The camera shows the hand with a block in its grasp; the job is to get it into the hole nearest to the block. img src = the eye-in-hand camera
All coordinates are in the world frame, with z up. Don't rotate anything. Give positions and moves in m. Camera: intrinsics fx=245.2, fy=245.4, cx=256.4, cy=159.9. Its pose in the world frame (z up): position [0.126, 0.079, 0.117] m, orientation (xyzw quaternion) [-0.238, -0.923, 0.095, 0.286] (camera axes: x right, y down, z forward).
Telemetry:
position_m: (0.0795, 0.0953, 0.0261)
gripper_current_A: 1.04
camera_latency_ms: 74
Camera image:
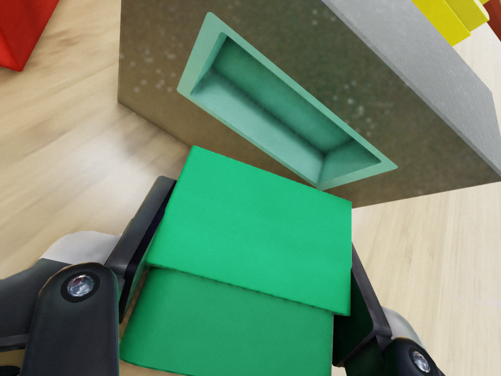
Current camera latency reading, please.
74 ms
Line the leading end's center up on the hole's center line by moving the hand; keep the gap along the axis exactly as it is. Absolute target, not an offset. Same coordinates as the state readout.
(0.0859, 0.0849, 0.0490)
